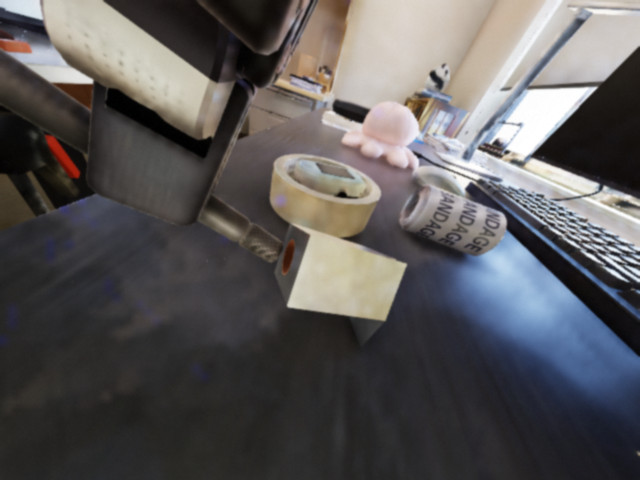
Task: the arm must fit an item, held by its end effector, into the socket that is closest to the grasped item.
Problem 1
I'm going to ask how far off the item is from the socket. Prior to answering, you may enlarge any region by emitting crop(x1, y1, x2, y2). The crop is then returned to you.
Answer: crop(170, 170, 300, 300)
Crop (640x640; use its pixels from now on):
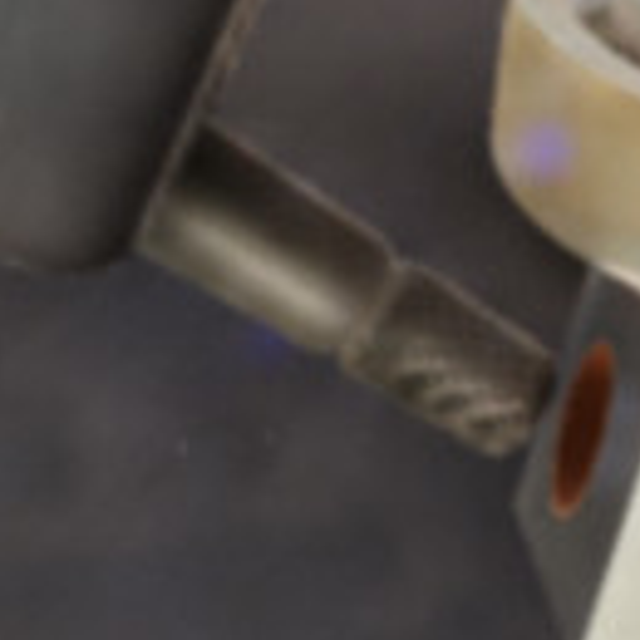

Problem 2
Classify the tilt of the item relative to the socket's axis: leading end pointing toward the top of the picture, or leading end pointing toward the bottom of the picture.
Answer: down

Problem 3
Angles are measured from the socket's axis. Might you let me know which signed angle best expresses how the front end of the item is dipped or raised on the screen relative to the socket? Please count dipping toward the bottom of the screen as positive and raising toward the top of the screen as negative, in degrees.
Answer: +17°

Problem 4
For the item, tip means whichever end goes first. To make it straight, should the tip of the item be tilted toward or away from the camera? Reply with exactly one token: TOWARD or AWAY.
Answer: TOWARD

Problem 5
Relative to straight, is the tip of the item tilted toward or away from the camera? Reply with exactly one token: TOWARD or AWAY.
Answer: AWAY
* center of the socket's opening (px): [580, 427]
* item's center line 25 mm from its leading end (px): [218, 211]
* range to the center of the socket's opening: 7.8 cm
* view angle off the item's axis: 65°
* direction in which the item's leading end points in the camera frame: [0.65, 0.53, 0.54]
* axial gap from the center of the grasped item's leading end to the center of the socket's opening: 4.6 mm
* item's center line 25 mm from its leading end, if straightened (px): [164, 317]
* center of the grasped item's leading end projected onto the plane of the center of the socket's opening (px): [581, 421]
